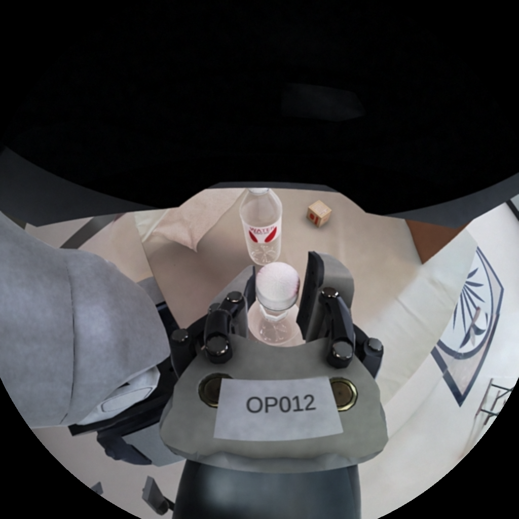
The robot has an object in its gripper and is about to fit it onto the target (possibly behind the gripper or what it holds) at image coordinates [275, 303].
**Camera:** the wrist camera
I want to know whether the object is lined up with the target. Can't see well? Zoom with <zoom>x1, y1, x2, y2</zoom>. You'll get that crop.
<zoom>240, 260, 340, 360</zoom>
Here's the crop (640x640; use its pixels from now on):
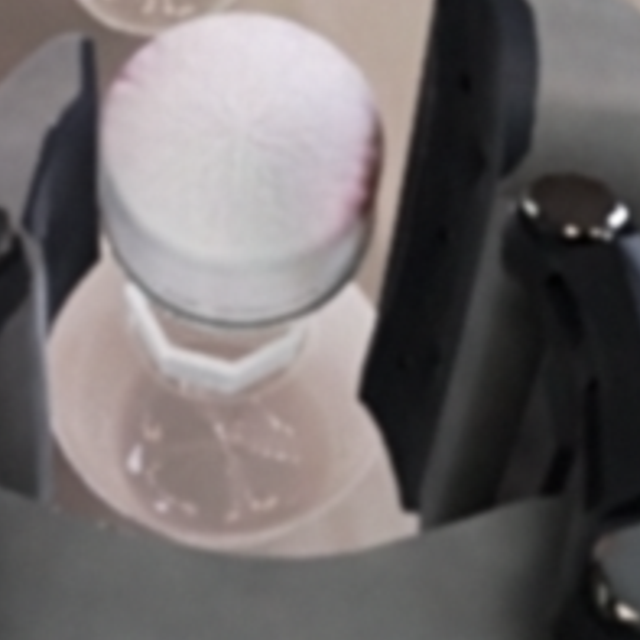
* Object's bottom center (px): (238, 202)
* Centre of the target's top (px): (223, 279)
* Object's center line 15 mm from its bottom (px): (244, 148)
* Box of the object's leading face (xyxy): [102, 82, 375, 332]
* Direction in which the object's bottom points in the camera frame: [0.04, 0.54, 0.84]
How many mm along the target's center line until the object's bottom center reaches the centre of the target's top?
Hard to tell from nearly end-on: about 23 to 42 mm. A look from the side would settle it.
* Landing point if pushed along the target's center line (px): (231, 260)
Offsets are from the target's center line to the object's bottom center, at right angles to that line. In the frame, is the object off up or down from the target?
up
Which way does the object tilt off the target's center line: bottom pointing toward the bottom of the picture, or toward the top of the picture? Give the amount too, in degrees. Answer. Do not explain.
Down, 6°
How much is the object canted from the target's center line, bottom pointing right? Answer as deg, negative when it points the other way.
0
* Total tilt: 6°
